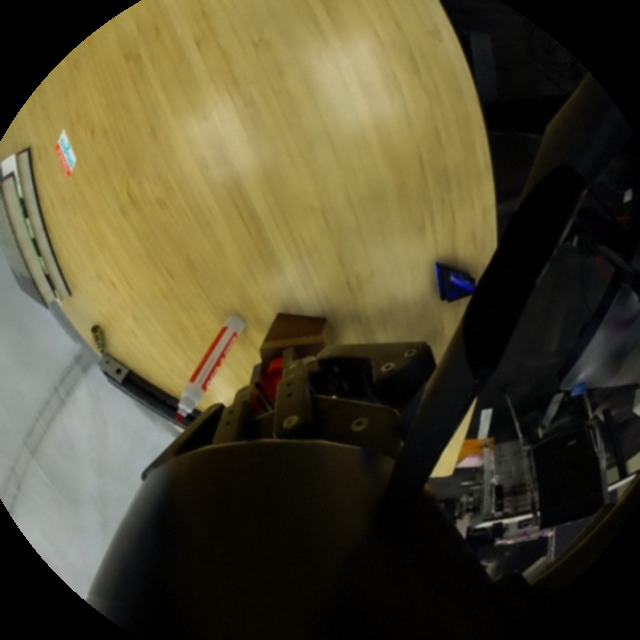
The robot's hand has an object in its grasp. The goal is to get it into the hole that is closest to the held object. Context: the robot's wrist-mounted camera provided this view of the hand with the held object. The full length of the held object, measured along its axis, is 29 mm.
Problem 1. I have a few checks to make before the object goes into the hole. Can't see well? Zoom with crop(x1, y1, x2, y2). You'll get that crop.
crop(230, 320, 330, 420)
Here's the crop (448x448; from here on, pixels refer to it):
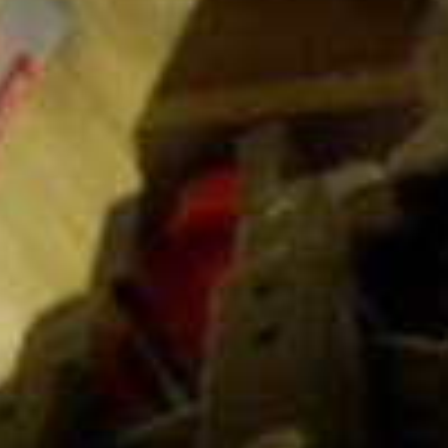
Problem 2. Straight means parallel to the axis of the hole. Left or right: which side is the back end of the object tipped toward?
Right
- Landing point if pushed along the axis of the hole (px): [228, 209]
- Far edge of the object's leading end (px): [221, 257]
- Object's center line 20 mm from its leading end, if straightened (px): [220, 262]
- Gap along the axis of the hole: 1.2 mm
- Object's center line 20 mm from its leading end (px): [228, 264]
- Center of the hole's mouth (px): [230, 209]
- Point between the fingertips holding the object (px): [223, 219]
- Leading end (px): [227, 212]
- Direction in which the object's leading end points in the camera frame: [-0.15, -0.19, 0.97]
